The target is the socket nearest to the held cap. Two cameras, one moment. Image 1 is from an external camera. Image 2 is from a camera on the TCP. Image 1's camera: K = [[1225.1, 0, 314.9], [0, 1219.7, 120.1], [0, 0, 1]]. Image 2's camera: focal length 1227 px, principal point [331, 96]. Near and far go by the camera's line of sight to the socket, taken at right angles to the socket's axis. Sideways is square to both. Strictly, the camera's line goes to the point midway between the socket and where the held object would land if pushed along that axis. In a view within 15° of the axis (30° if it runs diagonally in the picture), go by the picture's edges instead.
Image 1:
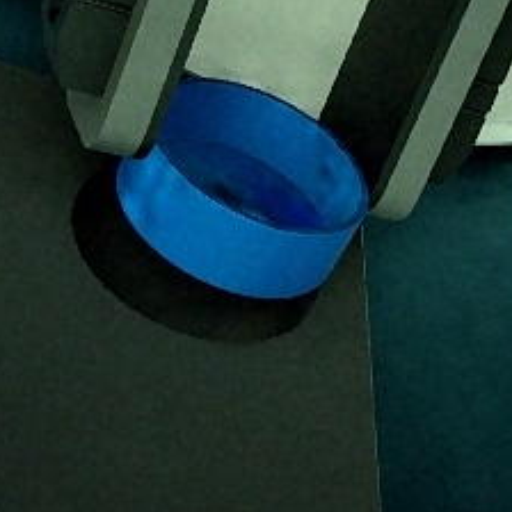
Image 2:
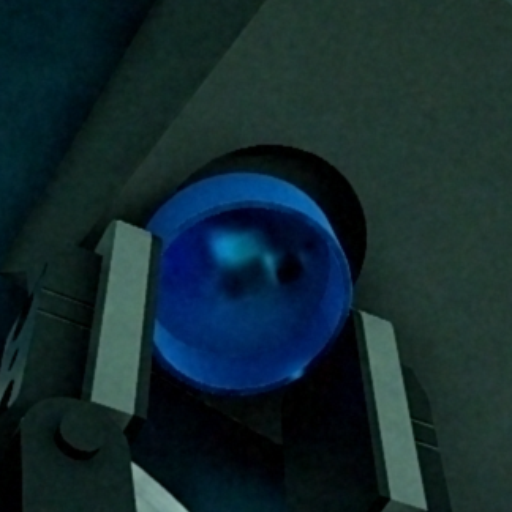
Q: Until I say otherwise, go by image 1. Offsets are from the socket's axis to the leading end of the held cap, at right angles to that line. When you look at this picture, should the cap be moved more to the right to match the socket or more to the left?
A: left
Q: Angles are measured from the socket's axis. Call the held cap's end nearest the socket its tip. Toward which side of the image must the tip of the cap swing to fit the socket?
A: Right
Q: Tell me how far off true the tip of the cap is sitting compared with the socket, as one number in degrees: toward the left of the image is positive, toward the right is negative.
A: 2°
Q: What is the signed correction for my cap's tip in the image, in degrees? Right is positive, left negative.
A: 2°
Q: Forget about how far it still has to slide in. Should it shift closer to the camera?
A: Yes
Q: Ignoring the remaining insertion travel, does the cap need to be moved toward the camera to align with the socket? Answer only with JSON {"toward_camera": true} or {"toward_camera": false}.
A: {"toward_camera": true}
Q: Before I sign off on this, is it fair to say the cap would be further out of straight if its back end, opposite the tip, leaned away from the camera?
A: Yes
